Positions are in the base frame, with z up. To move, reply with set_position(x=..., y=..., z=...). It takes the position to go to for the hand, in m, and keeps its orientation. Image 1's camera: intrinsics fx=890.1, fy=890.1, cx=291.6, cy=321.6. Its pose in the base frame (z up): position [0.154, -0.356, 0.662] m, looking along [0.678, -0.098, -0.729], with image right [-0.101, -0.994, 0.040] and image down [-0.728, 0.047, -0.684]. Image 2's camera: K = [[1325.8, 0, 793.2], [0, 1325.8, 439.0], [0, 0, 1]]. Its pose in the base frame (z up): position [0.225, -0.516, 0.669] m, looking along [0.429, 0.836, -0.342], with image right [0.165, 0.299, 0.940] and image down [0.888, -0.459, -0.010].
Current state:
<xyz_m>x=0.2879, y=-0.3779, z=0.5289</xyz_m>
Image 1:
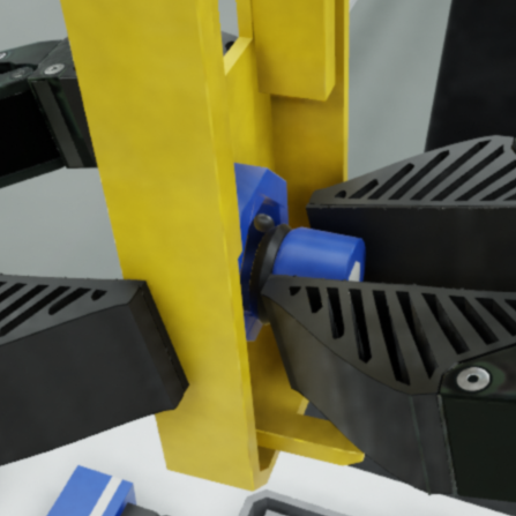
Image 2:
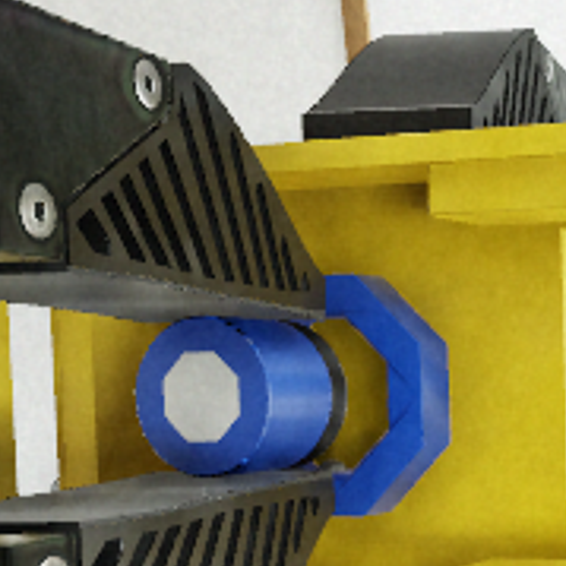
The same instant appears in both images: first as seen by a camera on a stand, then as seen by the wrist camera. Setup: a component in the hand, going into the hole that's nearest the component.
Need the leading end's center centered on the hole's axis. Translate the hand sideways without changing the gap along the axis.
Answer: set_position(x=0.2883, y=-0.3778, z=0.5323)
